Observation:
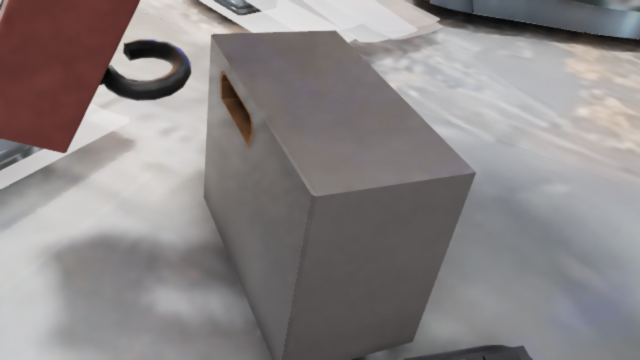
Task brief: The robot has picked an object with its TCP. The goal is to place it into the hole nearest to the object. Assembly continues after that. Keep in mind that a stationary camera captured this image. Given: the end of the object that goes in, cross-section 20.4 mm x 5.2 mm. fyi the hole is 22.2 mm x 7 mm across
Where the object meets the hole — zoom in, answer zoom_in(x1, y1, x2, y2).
zoom_in(80, 0, 330, 250)
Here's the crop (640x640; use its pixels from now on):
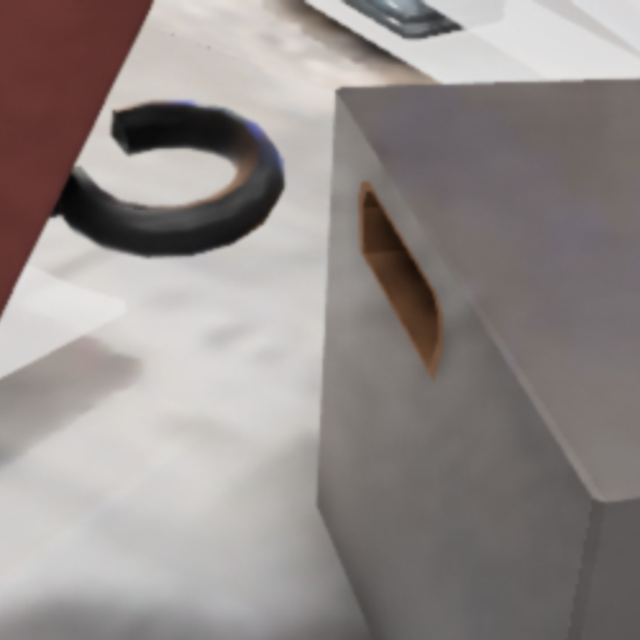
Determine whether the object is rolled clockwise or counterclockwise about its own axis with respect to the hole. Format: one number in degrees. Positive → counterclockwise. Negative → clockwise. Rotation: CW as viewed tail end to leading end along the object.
-7.5
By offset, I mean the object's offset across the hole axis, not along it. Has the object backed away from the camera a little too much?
Yes
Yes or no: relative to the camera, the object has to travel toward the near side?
Yes
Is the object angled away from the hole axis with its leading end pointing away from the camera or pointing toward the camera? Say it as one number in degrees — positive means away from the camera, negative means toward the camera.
-3.5
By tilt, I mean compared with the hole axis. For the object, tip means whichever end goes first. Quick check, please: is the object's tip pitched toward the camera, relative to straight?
Yes
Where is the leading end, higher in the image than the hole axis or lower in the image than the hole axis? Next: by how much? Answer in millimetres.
higher, 10.7 mm
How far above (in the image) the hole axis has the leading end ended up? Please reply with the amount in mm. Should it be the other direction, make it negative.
+10.7
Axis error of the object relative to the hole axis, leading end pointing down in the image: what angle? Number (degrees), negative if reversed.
-5.7
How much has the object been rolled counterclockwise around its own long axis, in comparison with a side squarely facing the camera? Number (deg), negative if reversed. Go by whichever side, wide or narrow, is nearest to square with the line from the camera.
-35.7
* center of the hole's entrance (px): [397, 274]
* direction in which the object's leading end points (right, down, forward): [0.92, -0.21, 0.33]
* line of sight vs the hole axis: 73.4°
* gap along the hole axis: 6.8 mm
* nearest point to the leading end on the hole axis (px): [320, 280]
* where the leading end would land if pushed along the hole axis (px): [357, 155]
